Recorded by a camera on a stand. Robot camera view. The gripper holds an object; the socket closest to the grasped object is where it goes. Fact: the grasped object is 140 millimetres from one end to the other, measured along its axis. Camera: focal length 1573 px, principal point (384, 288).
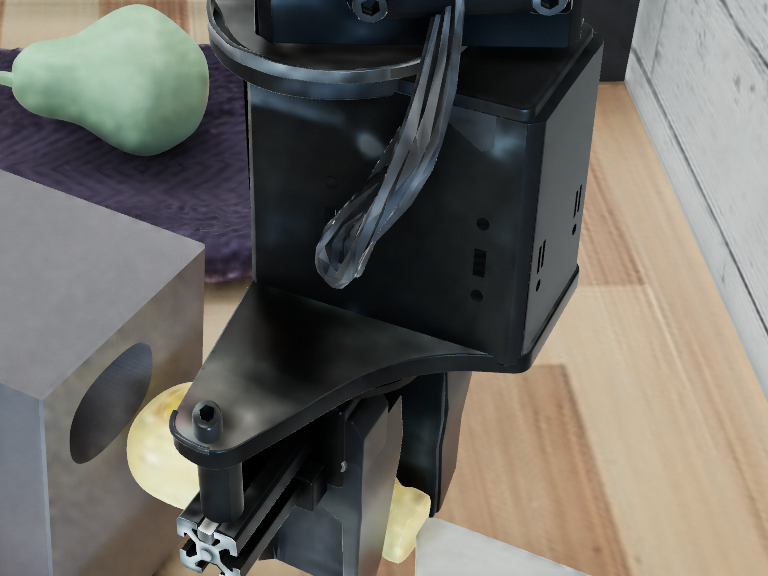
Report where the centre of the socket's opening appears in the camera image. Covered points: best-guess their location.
(112, 402)
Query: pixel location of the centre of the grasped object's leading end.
(139, 419)
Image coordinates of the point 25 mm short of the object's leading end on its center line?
(253, 469)
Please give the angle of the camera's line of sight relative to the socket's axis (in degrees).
65°
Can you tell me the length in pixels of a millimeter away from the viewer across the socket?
2.3
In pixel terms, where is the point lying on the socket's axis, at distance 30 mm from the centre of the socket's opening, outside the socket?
(253, 460)
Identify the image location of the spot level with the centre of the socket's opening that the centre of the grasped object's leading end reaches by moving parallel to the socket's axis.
(133, 417)
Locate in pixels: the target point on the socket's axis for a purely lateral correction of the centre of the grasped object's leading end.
(118, 404)
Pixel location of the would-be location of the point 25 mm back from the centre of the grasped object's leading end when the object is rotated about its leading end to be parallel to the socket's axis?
(253, 466)
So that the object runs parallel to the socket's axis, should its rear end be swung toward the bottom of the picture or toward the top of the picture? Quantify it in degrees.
up, 1°
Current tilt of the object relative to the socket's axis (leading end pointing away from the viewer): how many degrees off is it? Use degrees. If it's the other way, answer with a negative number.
-1
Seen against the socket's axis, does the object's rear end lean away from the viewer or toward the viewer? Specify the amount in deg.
away, 1°
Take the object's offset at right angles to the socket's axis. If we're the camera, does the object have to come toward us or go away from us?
toward us
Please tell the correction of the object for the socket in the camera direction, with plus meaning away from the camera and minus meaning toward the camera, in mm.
-11.3 mm
